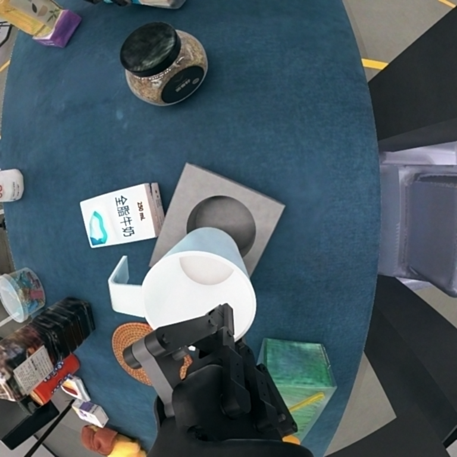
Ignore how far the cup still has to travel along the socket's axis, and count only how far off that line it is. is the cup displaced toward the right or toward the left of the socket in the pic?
toward the left
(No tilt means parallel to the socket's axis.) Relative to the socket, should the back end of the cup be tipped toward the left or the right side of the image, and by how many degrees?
Toward the left side, 7.5 degrees
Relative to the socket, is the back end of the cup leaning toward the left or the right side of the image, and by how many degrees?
Toward the right side, 7.5 degrees
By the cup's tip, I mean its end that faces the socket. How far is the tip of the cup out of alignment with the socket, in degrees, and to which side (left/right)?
7.5 degrees, left
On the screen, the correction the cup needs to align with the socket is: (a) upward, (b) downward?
(a) upward
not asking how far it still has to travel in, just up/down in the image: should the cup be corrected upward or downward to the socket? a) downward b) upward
b
